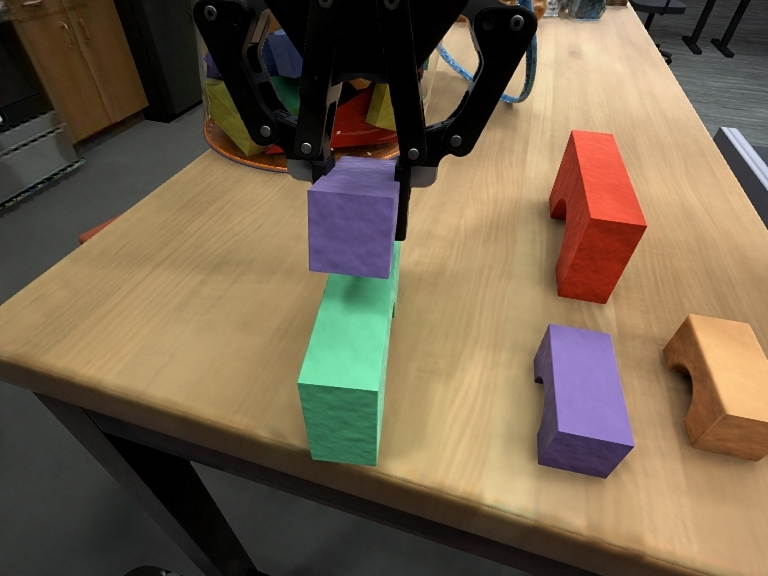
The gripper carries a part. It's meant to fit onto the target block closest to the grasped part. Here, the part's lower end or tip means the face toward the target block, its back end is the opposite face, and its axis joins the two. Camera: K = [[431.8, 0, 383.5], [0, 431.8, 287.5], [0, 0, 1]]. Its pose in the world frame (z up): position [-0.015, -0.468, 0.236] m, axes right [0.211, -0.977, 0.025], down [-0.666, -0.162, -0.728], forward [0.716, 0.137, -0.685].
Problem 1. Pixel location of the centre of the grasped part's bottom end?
[361, 244]
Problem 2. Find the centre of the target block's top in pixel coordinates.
[361, 275]
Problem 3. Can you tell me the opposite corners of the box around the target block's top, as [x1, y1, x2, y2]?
[295, 201, 403, 391]
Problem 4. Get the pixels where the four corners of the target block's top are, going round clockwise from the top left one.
[350, 201], [403, 206], [379, 391], [295, 383]
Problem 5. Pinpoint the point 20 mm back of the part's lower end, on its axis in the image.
[362, 207]
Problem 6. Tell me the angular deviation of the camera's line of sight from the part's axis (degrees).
68 deg
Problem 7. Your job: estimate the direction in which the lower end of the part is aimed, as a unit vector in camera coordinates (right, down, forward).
[-0.06, 0.88, 0.47]
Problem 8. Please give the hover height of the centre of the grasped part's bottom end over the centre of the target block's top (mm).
21.6 mm
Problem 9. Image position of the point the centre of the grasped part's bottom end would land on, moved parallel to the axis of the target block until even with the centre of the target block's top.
[361, 275]
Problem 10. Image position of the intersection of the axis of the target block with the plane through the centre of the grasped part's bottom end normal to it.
[360, 244]
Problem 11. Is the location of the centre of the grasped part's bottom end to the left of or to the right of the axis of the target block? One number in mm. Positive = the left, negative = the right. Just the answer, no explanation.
-0.1
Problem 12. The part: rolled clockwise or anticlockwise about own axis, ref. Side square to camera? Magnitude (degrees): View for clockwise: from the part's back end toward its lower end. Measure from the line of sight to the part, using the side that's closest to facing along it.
Clockwise, 8 deg
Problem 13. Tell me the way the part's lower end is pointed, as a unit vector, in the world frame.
[-0.26, -0.02, -0.96]
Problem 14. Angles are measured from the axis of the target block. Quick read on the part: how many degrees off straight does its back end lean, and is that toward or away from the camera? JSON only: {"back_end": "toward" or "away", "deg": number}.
{"back_end": "away", "deg": 15}
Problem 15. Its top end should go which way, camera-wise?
Toward the camera.
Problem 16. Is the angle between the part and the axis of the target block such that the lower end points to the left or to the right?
Left
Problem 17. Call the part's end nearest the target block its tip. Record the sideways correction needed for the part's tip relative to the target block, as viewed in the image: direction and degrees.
Right, 3°
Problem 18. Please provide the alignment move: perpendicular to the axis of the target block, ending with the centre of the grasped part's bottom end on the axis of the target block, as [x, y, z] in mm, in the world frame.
[-0.1, 0.1, 0.0]
